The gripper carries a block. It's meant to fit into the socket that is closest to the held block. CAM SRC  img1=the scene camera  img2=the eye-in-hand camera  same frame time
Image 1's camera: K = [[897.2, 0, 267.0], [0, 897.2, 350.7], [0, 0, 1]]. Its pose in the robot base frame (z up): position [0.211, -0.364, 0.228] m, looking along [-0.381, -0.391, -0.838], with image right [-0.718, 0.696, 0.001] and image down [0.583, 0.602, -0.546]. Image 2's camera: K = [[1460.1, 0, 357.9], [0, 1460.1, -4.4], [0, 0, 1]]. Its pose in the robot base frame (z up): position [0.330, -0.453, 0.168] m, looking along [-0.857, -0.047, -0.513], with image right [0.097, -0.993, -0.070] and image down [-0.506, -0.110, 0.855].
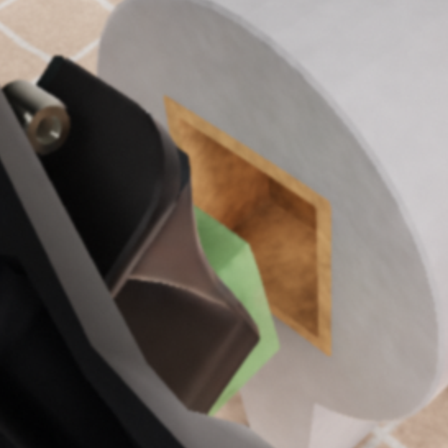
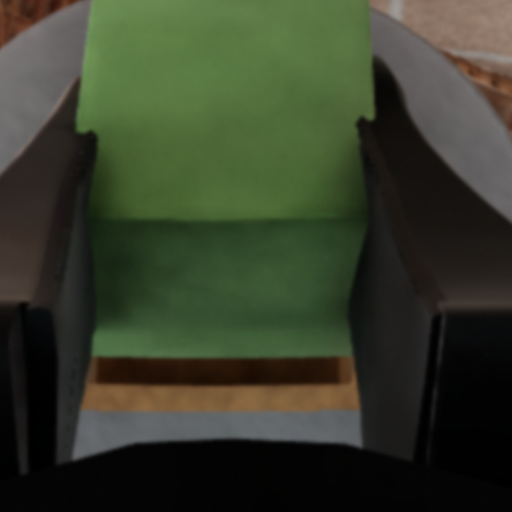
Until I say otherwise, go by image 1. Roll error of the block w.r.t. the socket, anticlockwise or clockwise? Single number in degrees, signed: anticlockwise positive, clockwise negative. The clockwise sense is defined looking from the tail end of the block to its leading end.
0
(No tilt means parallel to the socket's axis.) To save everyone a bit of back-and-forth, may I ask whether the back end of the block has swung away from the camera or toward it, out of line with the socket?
Away
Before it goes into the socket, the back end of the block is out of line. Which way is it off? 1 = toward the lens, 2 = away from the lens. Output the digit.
2
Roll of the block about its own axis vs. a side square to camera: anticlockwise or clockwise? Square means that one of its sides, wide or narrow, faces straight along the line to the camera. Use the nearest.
anticlockwise
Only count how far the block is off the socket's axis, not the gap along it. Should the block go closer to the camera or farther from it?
Farther
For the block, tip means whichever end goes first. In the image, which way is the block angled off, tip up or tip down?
Tip up
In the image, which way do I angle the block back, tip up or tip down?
Tip down
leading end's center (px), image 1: [205, 252]
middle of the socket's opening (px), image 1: [250, 231]
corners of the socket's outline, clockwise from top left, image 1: [175, 114], [315, 206], [320, 339], [200, 250]
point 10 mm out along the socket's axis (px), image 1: [212, 259]
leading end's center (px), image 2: [228, 242]
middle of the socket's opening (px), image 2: [223, 255]
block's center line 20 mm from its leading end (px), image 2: [228, 158]
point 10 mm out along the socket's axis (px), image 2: [224, 229]
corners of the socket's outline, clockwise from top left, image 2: [101, 134], [349, 139], [355, 386], [83, 385]
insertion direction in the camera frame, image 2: [-0.10, 0.51, 0.86]
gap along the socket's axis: 10.9 mm
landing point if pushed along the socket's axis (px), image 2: [226, 270]
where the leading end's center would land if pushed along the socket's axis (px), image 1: [247, 222]
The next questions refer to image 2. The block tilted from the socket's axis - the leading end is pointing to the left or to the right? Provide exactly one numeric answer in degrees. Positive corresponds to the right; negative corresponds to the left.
2
